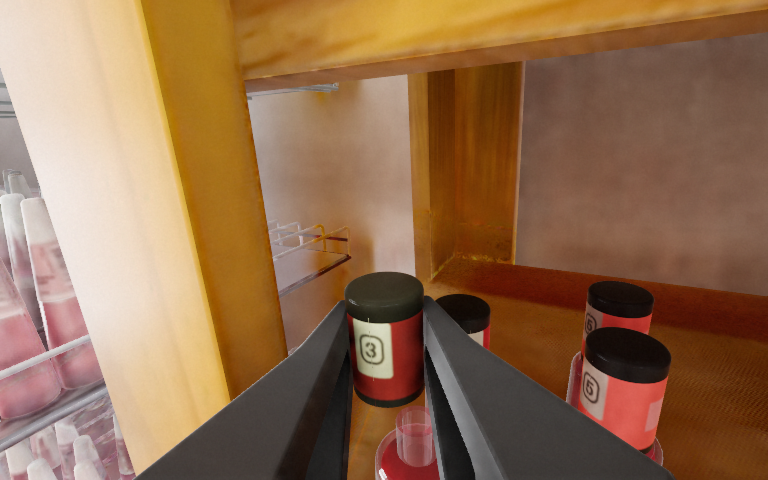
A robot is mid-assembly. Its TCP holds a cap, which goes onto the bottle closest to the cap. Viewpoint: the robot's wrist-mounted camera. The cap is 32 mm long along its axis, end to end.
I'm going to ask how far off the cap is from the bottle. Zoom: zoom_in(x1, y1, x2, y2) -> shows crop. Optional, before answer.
zoom_in(250, 220, 510, 480)
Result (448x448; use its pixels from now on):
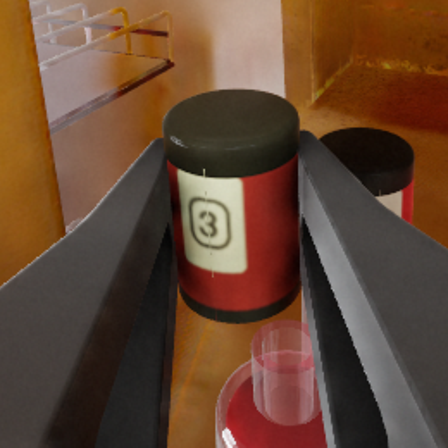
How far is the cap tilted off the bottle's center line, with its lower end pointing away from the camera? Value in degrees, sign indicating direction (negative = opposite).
0
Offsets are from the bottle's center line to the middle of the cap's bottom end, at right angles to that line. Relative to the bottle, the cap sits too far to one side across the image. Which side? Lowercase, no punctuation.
left
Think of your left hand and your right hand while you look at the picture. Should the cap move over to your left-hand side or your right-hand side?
It should move over to the right-hand side.
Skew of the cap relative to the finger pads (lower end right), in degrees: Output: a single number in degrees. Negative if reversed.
0
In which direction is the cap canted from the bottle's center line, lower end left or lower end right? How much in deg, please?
0°
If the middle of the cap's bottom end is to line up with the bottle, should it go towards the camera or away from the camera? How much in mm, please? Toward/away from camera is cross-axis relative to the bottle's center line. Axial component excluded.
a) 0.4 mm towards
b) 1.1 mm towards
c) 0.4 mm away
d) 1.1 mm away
b
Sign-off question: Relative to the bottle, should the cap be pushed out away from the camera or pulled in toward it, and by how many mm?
In toward the camera, 1.1 mm
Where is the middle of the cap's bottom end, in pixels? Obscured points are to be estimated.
(240, 278)
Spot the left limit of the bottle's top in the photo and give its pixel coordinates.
(250, 346)
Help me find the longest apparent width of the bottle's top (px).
73 px
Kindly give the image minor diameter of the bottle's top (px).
55 px
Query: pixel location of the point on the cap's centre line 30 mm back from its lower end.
(230, 123)
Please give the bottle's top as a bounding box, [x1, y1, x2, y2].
[250, 319, 323, 374]
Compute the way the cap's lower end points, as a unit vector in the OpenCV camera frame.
[0.05, 0.95, 0.31]
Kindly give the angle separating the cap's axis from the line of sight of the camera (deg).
52°
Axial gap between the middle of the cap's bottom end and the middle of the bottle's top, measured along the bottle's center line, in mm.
13.8 mm
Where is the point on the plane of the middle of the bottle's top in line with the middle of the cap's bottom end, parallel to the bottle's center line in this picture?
(244, 342)
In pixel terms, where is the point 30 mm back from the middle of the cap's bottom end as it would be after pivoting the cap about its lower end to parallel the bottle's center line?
(230, 123)
